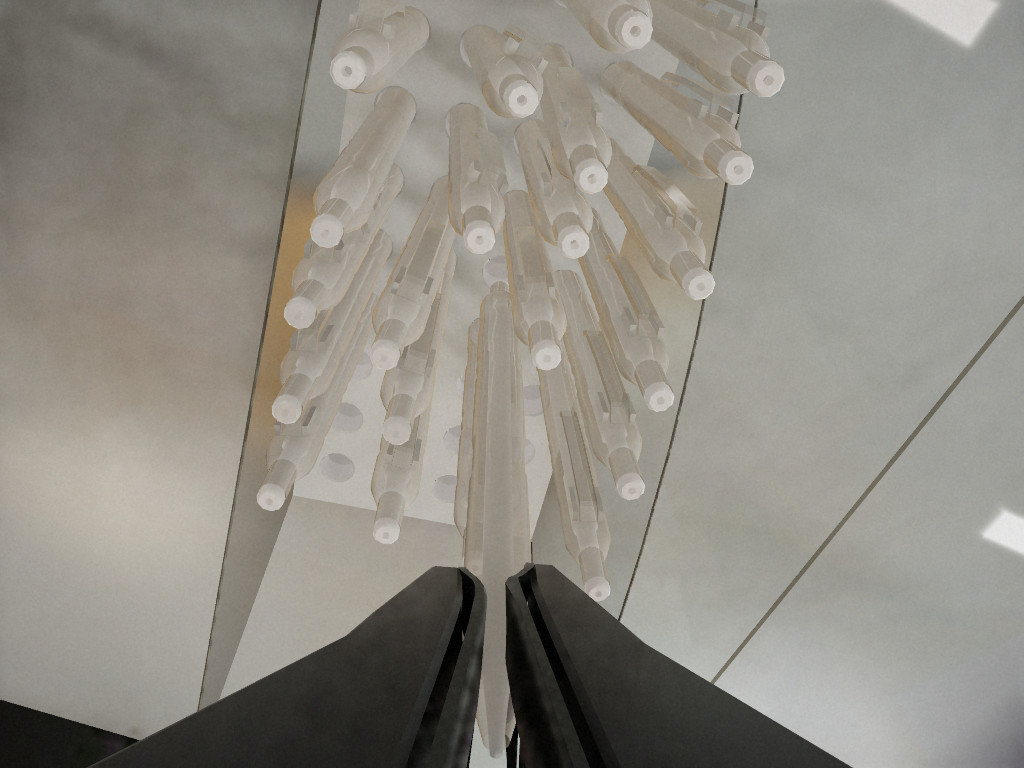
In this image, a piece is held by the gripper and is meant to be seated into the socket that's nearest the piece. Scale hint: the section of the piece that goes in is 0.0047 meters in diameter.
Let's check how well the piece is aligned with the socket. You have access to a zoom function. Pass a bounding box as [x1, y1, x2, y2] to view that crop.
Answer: [440, 200, 580, 340]
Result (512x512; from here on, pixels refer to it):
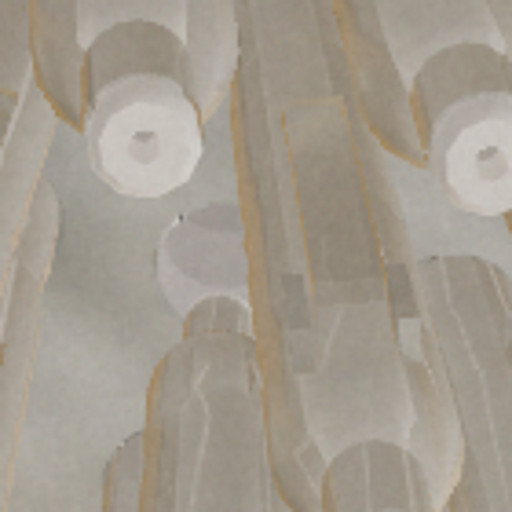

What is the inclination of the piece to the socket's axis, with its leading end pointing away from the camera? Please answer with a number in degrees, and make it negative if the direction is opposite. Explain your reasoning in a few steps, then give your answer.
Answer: Leading end at x=219, y=319
20 mm back along its center line: x=219, y=431
If it were straight, that would be at x=216, y=441
The difference has a component of 9.9 px nearer to the camera
At about 14.98 px/mm, that's 9.9 / 14.98 = 0.7 mm
Its tail end leans asin(0.7 / 20) = 2° that way, so its leading end points further from the camera
Final answer: 2

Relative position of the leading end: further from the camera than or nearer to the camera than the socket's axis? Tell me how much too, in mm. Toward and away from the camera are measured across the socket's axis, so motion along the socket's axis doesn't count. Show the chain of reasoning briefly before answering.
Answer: Leading end at x=219, y=319, socket at x=223, y=271
Gap along the axis ≈ 17.7 mm
Pushed straight in, it lands at x=221, y=227
Its miss has a component of 43.9 px nearer to the camera
Scale that way ≈ 13.09 px/mm
Offset = 43.9 / 13.09 = 3.4 mm
Final answer: 3.4 mm nearer
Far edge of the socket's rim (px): x=222, y=332
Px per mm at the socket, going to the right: 13.8
